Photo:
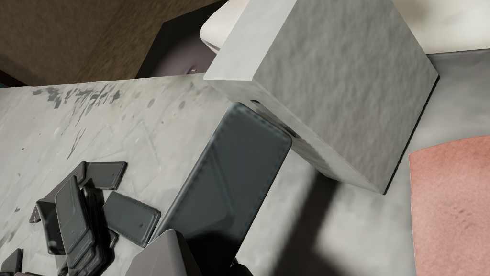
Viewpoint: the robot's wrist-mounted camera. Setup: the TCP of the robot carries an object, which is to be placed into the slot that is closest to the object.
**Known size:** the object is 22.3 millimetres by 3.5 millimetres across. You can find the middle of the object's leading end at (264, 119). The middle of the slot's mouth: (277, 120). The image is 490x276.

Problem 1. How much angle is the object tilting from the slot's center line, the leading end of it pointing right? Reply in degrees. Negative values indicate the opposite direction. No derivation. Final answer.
-0.2
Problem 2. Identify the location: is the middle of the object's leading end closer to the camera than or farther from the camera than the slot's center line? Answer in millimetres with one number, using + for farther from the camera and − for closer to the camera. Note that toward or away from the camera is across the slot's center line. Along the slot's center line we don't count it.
-4.3
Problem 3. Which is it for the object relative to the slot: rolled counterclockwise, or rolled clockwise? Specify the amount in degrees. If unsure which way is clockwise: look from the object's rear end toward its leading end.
Counterclockwise, 20.9°
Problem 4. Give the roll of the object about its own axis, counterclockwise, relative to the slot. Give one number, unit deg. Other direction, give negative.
20.9
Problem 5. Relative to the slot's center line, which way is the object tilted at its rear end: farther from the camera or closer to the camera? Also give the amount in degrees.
Closer, 5.0°
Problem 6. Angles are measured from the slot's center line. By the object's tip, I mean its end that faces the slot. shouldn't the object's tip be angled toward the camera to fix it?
yes
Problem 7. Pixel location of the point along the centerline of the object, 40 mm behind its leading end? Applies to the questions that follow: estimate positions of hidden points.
(196, 242)
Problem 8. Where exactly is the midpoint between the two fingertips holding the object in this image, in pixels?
(192, 259)
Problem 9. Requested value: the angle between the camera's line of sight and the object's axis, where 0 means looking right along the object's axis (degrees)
70.3°
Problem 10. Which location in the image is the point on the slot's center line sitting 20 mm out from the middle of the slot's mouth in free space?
(246, 176)
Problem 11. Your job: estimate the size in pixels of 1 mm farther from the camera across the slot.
0.9
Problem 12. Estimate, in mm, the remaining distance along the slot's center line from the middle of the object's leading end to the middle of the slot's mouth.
2.8 mm
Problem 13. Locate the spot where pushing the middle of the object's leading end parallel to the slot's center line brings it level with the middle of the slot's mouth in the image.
(268, 111)
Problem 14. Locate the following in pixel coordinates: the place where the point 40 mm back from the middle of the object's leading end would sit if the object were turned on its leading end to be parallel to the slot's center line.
(196, 241)
